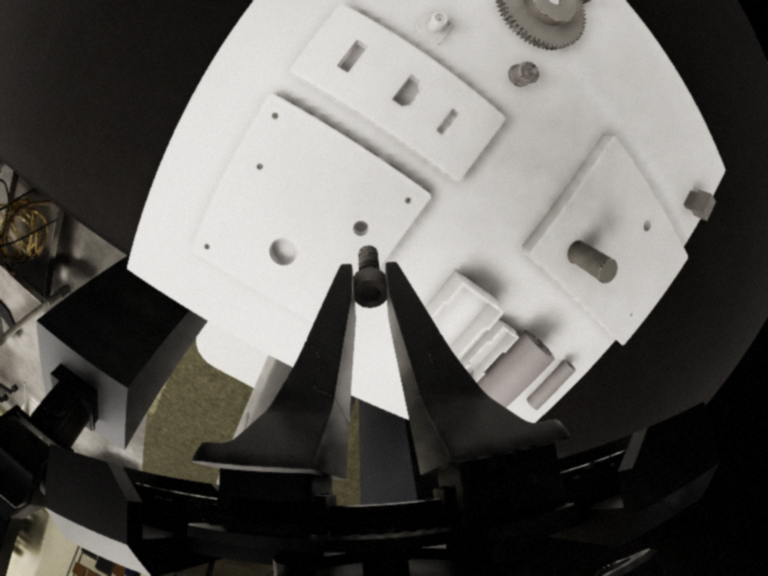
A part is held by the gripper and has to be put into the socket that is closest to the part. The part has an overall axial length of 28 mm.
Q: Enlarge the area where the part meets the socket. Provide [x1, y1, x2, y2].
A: [320, 190, 430, 300]
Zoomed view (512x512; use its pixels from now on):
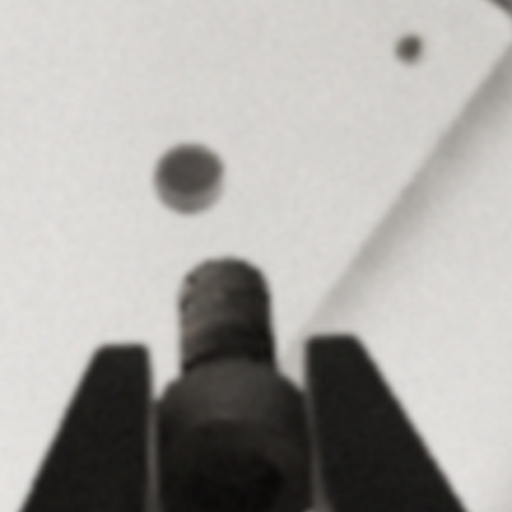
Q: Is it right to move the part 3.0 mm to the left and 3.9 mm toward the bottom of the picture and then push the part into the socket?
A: No. Tilt the part's tail end 12° toward the top of the picture, pivoting on its leading end. Then make that move, and push it straight in.
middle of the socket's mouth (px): (190, 179)
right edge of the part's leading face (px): (269, 292)
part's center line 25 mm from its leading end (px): (233, 460)
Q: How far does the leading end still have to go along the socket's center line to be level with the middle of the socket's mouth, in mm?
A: Hard to tell from nearly end-on: probably 42 to 63 mm. A side view would help.
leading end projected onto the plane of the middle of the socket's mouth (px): (213, 148)
